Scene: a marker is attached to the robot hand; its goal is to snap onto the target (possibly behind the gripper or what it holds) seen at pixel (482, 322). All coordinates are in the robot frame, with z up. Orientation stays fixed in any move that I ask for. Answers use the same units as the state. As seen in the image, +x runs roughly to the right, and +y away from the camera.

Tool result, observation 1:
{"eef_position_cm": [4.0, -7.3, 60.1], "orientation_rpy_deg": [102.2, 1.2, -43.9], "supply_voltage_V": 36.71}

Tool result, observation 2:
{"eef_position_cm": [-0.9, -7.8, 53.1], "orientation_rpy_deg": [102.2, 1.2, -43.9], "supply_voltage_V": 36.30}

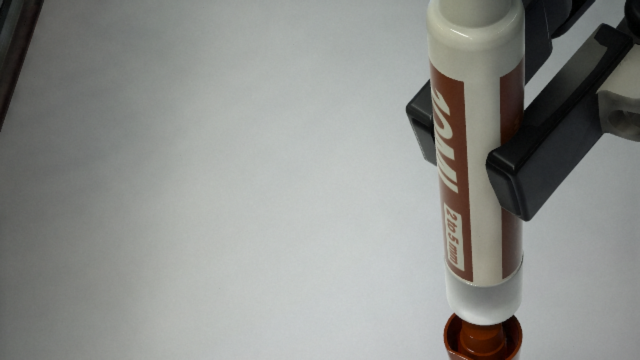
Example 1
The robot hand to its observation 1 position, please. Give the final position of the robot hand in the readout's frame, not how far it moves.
[4.0, -7.3, 60.1]

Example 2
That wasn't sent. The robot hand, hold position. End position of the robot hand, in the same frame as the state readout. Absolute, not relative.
[-0.9, -7.8, 53.1]

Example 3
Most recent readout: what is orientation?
[102.2, 1.2, -43.9]
